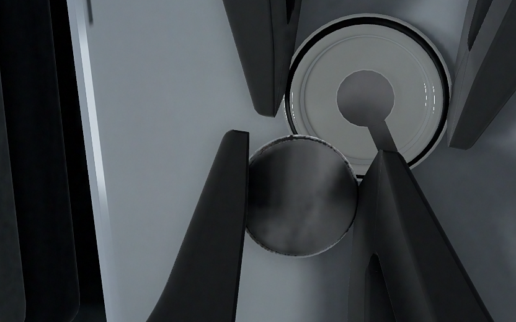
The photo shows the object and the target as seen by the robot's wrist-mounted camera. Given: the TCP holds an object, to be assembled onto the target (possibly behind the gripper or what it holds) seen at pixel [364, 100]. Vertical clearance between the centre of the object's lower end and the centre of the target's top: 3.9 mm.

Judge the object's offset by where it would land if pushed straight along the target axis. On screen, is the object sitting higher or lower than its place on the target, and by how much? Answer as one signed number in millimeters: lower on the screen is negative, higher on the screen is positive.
-15.3 mm
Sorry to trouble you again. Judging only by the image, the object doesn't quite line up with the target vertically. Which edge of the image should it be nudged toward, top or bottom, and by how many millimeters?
Top, 15.3 mm
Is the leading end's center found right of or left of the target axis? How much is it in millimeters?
10.9 mm left
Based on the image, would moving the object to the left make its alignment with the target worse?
Yes
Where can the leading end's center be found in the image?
[295, 194]
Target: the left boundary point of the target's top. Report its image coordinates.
[288, 99]
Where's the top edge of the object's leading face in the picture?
[296, 133]
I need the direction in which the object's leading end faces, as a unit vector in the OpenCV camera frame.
[-0.08, -0.09, 0.99]
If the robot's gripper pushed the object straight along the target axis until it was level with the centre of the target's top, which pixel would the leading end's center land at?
[298, 189]
